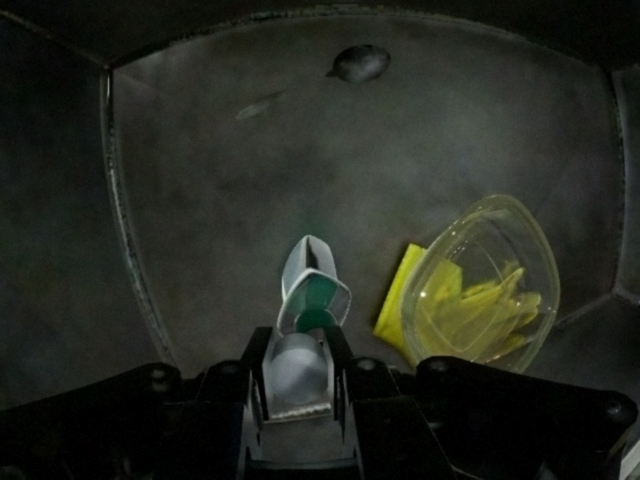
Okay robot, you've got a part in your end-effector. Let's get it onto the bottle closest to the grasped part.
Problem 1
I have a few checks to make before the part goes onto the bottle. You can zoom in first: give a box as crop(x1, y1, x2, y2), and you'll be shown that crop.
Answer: crop(190, 260, 360, 430)
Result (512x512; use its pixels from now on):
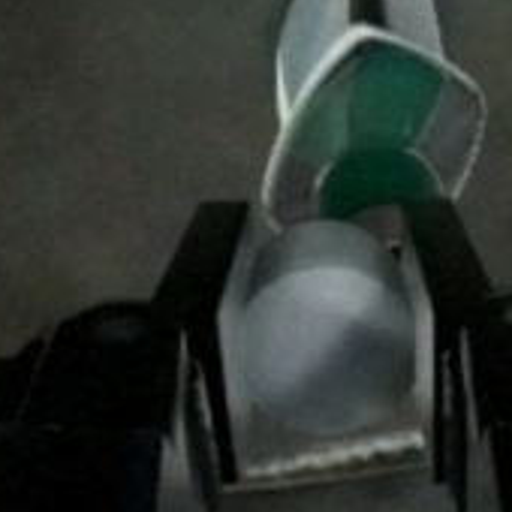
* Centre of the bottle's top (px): [388, 258]
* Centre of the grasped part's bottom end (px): [324, 297]
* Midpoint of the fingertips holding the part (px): [324, 279]
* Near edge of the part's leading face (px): [315, 220]
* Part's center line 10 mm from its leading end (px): [325, 326]
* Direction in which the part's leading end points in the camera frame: [-0.09, 0.04, 0.99]
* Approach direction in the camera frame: [-0.10, -0.21, 0.97]
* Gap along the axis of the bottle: 6.5 mm
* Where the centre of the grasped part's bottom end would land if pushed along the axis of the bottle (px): [323, 271]
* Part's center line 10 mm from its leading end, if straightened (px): [326, 343]
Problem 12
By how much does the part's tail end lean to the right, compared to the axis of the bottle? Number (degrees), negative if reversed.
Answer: 1
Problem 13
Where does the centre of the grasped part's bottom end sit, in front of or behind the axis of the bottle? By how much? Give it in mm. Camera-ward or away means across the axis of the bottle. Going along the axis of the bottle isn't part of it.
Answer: 1.2 mm behind
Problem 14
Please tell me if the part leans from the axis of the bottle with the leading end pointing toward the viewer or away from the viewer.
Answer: Away
